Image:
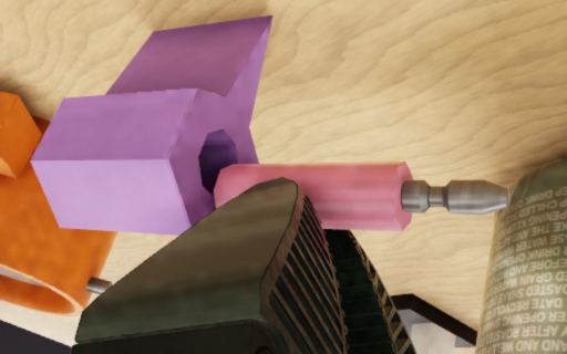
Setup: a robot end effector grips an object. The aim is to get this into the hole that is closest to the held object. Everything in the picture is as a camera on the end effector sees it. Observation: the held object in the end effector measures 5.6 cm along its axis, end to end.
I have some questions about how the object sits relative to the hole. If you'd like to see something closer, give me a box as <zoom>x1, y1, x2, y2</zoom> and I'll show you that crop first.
<zoom>130, 50, 430, 350</zoom>
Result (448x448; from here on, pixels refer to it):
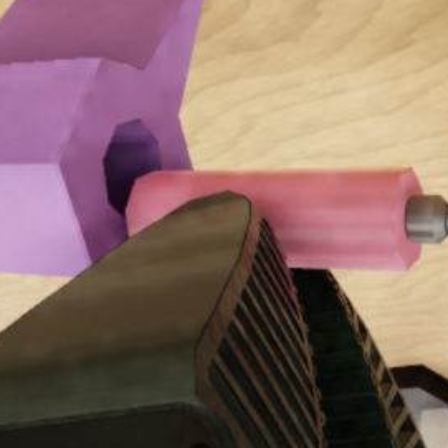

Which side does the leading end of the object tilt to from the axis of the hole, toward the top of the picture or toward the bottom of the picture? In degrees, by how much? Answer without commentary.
down, 1°

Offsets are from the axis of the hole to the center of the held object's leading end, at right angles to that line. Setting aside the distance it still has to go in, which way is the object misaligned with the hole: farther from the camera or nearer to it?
Farther

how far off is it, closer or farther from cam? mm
farther, 1 mm

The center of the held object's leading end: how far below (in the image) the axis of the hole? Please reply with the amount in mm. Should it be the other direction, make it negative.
6

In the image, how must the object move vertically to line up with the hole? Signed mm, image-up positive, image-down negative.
+6 mm
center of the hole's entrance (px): (134, 170)
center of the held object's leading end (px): (149, 216)
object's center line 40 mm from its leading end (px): (427, 219)
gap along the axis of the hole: 2 mm
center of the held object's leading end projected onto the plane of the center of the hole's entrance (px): (139, 215)
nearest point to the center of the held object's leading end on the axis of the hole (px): (144, 170)
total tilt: 1°
